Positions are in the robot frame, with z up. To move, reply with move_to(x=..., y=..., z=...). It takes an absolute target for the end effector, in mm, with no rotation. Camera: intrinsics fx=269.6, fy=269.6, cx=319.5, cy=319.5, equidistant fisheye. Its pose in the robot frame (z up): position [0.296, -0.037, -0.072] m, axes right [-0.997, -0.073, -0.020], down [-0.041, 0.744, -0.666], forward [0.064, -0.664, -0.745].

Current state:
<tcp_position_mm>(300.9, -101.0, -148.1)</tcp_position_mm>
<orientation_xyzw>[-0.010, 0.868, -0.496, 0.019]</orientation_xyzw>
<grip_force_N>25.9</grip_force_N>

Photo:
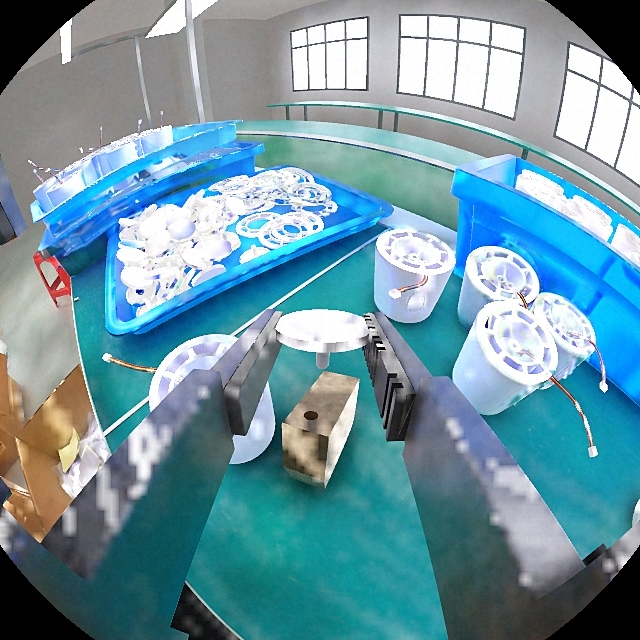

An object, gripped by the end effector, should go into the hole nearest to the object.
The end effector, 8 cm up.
move_to(x=300.9, y=-101.0, z=-68.1)
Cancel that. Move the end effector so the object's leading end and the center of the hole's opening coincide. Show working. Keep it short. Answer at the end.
Now at (300.9, -101.0, -148.1)
Move by (3.9, 11.0, -19.2)
x: 300.9 + 3.9 = 304.8
y: -101.0 + 11.0 = -90.0
z: -148.1 - 19.2 = -167.3
Answer: move_to(x=304.8, y=-90.0, z=-167.3)
